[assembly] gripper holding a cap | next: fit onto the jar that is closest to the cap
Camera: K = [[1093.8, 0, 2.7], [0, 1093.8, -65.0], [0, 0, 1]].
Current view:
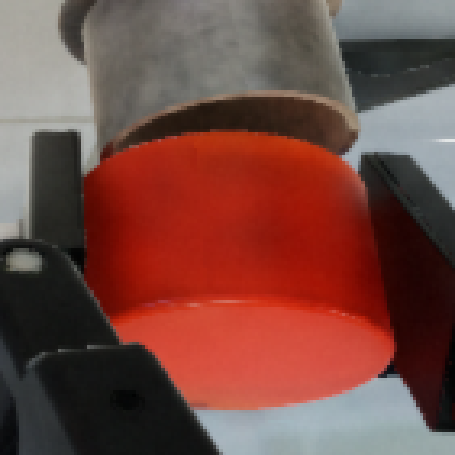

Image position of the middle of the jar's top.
(228, 150)
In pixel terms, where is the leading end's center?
(216, 202)
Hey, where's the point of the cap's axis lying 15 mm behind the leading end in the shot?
(225, 301)
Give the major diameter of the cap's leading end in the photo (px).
292 px
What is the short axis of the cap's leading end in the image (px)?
131 px
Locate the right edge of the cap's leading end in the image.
(365, 191)
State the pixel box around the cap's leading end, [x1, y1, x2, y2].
[72, 129, 365, 261]
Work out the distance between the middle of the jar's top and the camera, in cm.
16.5 cm
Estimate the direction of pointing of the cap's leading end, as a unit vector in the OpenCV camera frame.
[0.04, -0.77, 0.64]
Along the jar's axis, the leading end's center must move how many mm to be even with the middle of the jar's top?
4.7 mm
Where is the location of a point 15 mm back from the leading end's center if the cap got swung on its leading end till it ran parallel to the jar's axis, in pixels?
(235, 304)
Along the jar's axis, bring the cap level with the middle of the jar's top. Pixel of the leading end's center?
(210, 172)
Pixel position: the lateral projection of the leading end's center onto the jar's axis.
(234, 180)
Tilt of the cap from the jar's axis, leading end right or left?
Right
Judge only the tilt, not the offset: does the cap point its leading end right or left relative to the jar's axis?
Right
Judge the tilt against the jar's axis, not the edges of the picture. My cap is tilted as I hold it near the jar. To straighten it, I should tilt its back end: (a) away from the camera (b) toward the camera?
a
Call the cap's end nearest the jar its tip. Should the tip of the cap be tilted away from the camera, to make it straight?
No
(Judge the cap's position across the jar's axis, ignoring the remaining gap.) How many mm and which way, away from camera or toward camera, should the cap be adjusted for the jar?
7.5 mm toward the camera.
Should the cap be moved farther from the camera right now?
No
